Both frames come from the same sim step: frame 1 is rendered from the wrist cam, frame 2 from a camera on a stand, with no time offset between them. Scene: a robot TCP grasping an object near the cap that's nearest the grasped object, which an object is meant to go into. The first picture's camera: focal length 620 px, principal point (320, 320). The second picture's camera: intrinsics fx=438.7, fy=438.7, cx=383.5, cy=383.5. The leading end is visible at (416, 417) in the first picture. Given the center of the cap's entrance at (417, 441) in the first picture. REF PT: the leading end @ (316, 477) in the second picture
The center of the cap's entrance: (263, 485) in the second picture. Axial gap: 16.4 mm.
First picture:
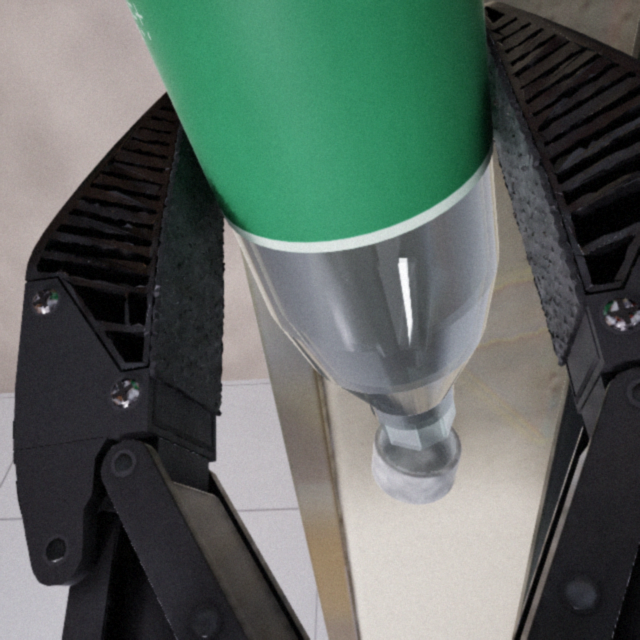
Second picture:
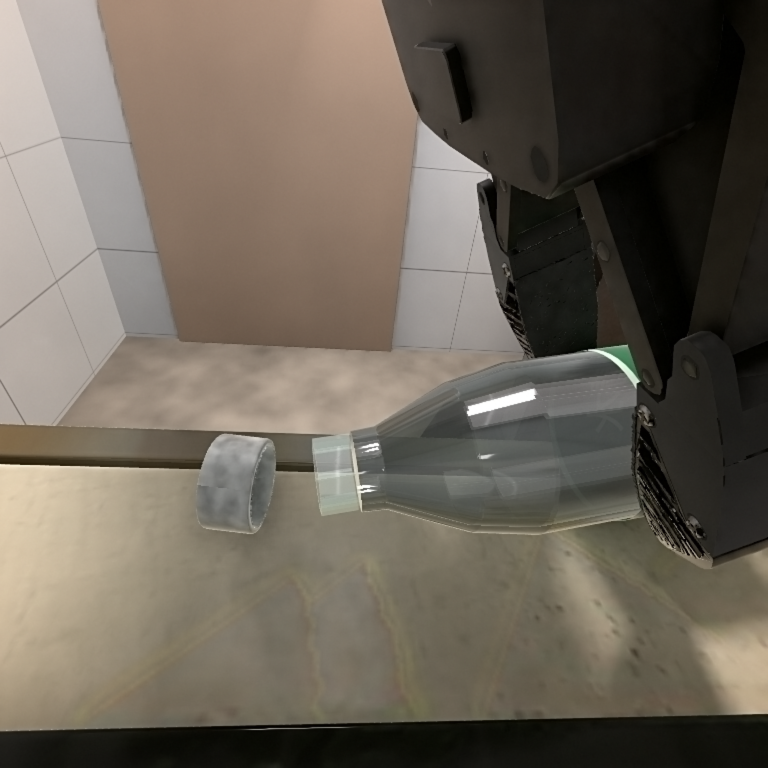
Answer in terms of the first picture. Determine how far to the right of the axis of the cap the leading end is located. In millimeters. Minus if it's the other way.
-1.5
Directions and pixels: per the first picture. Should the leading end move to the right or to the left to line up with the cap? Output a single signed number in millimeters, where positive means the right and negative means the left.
1.5
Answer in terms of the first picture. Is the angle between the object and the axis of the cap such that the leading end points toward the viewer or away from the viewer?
away
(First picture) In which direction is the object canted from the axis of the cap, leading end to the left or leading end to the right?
right
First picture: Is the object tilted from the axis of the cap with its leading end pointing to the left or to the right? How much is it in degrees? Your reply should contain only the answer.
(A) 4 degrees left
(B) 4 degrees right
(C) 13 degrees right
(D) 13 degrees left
C
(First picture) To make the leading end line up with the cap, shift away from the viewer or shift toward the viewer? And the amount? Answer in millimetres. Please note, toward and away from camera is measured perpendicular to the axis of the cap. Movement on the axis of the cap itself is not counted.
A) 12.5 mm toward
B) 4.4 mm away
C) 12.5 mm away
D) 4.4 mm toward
B
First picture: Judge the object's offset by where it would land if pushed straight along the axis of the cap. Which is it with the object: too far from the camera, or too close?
Too close to the camera, 4.4 mm.
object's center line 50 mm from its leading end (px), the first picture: (387, 305)
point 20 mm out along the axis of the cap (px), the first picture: (424, 400)
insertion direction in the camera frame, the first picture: [-0.01, 0.77, 0.64]
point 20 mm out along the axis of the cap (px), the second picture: (327, 492)
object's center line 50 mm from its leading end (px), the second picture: (471, 453)
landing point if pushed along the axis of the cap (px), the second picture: (264, 471)
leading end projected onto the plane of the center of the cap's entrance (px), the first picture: (411, 451)
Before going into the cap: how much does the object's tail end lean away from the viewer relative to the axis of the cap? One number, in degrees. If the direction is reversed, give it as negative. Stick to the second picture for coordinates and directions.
5
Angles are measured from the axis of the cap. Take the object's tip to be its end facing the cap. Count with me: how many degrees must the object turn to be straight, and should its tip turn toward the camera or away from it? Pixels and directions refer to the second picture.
5 degrees, away from the camera.
